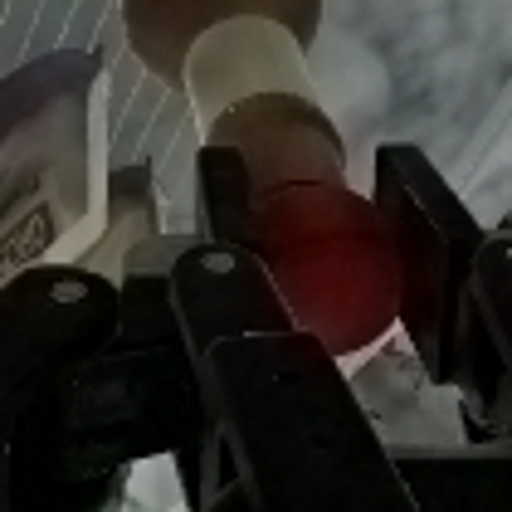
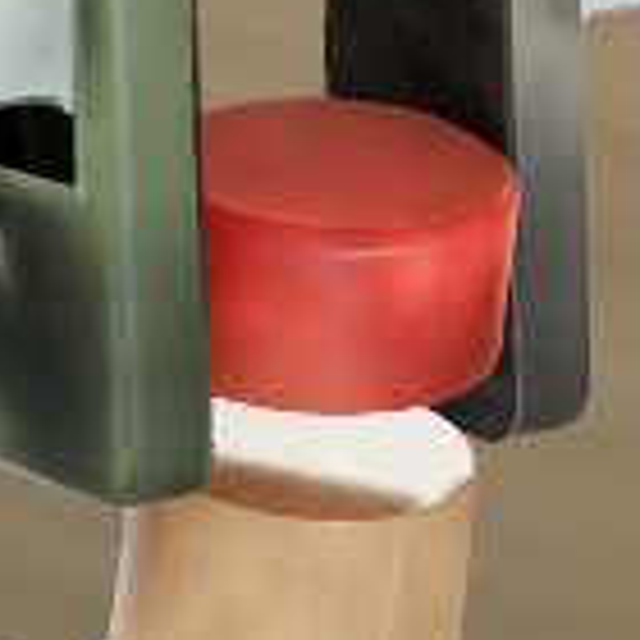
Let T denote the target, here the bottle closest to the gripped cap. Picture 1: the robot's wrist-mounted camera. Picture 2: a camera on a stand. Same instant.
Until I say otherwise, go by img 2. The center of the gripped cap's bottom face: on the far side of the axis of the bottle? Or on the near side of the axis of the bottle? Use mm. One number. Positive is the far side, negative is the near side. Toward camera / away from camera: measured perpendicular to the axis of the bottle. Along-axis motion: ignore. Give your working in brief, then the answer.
Img 2: leading end at [315, 337], bottle at [306, 445]
Img 1: leading end at [311, 247], bottle at [294, 234]
Let g be the gap along the axis, d the offset away from img 2's camera, and s the offset to the right in img 2
s ≈ -0.2 mm
In img 2 it looks 7.1 mm out along the axis: 0.91 g + 0.42 d = 7.1
In img 1 it looks 2.8 mm out along the axis: 0.66 g - 0.48 d + 0.58 s = 2.8
Solving: g = 6.5 mm, d = 2.8 mm
Final answer: 2.8

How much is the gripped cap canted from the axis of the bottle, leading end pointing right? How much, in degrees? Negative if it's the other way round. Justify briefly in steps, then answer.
Leading end at [315, 337]
10 mm back along its center line: [322, 196]
If it were straight, that would be at [330, 196]
The difference has a component of 7.4 px left
At about 15.44 px/mm, that's 7.4 / 15.44 = 0.5 mm
Its rear end leans asin(0.5 / 10) = 3° that way, so its leading end points right
Final answer: 3

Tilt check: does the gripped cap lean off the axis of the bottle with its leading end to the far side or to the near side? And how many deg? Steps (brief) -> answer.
If it were straight, the gripped cap would be seen about 66° from end-on
It's seen about 66° from end-on
Its rear end leans 66 - 66 = 0°
Final answer: 0°

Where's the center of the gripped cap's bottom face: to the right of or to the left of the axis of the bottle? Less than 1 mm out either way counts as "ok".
ok
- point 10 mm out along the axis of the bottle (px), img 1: [306, 275]
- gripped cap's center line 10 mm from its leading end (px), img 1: [322, 290]
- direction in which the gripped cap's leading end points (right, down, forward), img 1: [-0.02, -0.45, 0.89]
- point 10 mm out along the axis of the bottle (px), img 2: [321, 305]
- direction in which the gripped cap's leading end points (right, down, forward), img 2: [-0.04, 0.92, 0.38]
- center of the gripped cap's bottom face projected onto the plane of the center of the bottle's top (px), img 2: [305, 426]
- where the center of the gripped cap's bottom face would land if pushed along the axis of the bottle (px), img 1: [304, 222]
